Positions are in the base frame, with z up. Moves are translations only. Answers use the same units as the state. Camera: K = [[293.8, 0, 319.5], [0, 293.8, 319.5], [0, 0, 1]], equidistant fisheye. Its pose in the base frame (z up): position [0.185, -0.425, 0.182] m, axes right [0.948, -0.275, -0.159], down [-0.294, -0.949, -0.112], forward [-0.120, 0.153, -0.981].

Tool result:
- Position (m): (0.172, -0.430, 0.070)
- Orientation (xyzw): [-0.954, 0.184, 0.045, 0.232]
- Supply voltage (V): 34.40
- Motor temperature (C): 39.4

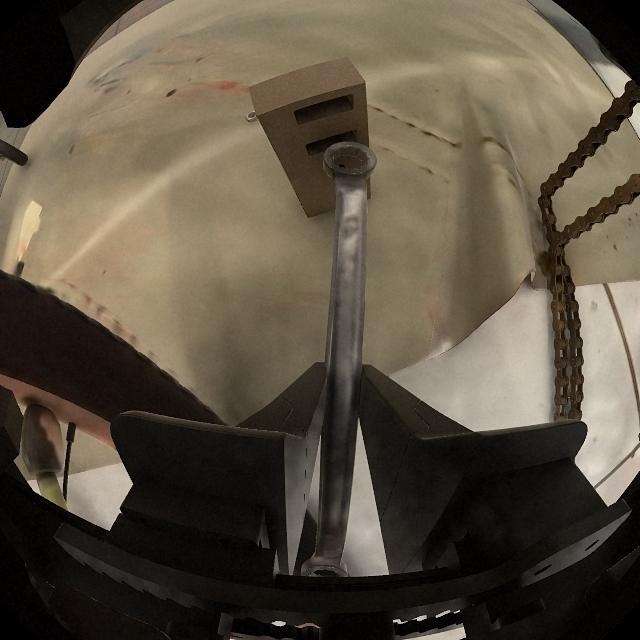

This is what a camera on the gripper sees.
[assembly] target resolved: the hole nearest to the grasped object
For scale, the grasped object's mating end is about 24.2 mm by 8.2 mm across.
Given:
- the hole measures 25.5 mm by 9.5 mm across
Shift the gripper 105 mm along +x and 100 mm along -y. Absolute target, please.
(0.277, -0.530, 0.070)

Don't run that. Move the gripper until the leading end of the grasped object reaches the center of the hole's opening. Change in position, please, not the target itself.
(-0.007, 0.005, 0.000)
